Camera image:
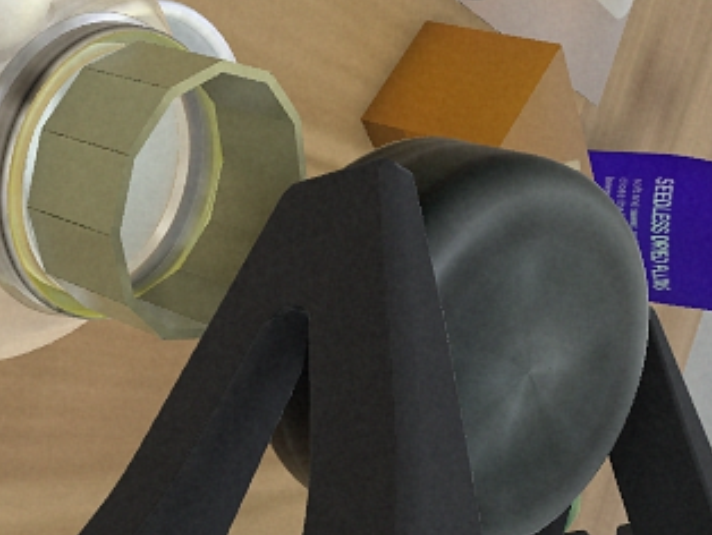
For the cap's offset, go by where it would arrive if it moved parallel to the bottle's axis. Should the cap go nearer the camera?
No
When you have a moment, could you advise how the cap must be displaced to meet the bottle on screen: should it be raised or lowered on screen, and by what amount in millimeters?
Raised, 6.6 mm
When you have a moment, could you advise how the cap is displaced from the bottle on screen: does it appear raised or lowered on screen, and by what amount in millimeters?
Lowered, 6.6 mm
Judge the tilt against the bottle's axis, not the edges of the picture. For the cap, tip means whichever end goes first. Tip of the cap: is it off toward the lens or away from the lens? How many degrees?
Away from the lens, 18°
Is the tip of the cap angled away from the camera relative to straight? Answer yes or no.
yes
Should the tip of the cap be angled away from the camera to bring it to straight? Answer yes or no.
no
